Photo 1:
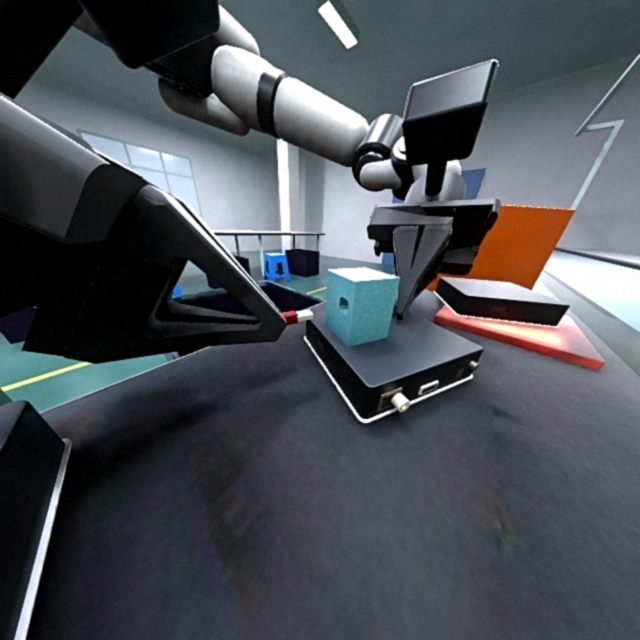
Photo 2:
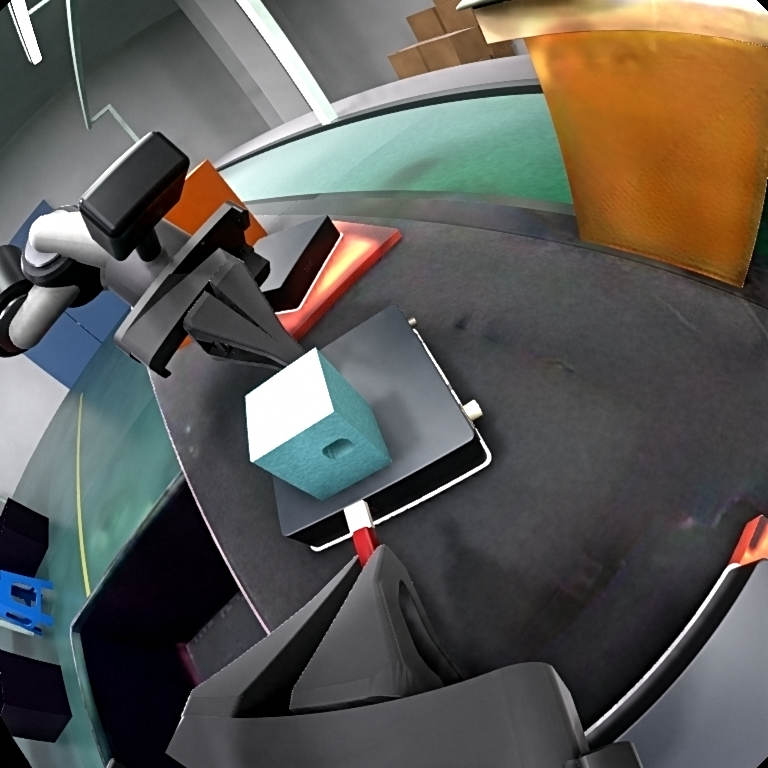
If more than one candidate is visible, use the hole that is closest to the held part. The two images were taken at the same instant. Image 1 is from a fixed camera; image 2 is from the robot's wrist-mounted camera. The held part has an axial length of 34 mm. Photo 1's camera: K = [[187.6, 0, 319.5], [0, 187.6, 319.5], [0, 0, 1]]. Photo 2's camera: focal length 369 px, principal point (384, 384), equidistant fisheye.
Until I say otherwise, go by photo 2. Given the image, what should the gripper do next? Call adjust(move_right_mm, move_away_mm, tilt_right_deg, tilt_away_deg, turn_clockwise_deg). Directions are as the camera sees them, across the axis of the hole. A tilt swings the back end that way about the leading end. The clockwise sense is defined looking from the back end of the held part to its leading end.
adjust(0.1, -3.9, 1, -3, 0)

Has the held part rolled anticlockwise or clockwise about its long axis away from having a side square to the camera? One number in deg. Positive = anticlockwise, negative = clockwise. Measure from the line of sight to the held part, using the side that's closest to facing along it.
24
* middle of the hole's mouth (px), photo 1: (343, 305)
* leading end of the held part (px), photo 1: (311, 314)
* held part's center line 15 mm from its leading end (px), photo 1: (289, 318)
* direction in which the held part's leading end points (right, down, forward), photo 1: [0.93, -0.18, 0.33]
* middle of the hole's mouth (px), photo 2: (338, 449)
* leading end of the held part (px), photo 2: (355, 505)
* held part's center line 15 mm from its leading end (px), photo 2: (367, 543)
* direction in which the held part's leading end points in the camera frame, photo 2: [-0.30, -0.71, 0.64]
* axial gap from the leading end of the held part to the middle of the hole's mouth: 23.5 mm
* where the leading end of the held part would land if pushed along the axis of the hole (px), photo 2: (340, 454)
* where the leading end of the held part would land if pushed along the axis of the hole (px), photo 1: (342, 309)
